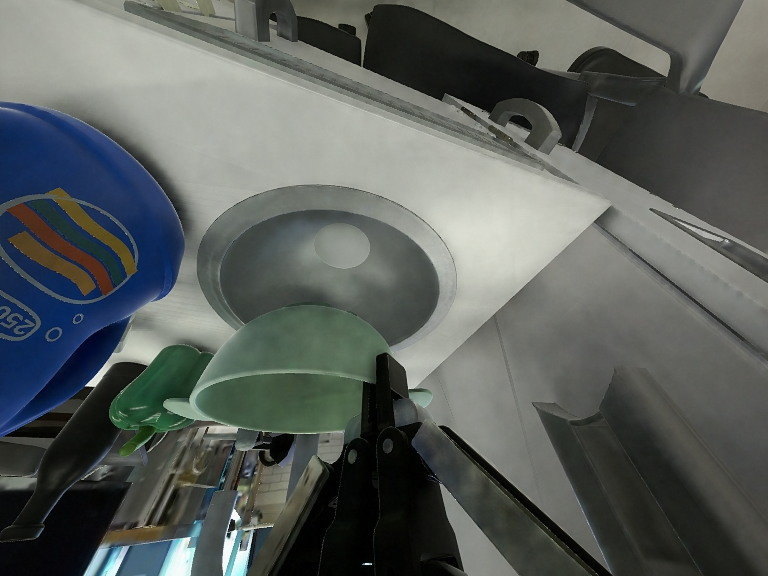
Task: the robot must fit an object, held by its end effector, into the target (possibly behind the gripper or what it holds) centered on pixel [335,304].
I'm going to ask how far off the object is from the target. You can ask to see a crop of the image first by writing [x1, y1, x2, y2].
[120, 80, 510, 470]
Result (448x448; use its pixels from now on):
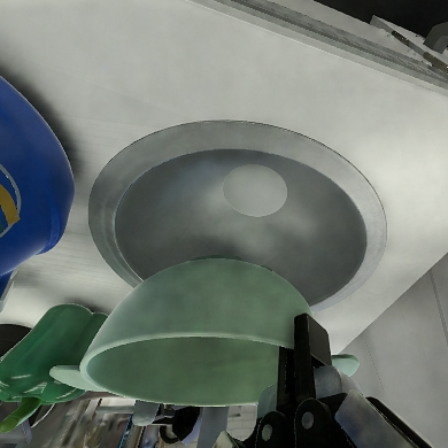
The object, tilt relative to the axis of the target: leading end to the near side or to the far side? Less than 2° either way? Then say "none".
none
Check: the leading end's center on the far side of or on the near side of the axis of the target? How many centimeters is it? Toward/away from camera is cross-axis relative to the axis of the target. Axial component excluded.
far side, 3.05 cm
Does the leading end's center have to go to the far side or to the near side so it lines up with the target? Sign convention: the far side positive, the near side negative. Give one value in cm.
-3.05
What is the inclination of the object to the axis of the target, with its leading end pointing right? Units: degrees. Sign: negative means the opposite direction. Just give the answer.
0.3
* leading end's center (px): [229, 288]
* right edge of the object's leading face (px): [282, 293]
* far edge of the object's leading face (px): [226, 313]
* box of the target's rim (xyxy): [114, 149, 365, 314]
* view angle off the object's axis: 58.6°
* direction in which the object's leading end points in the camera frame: [-0.05, -0.74, 0.67]
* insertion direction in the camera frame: [-0.06, -0.73, 0.68]
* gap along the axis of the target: 0.26 cm
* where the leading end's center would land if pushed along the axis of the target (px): [229, 284]
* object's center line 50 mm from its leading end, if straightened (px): [216, 367]
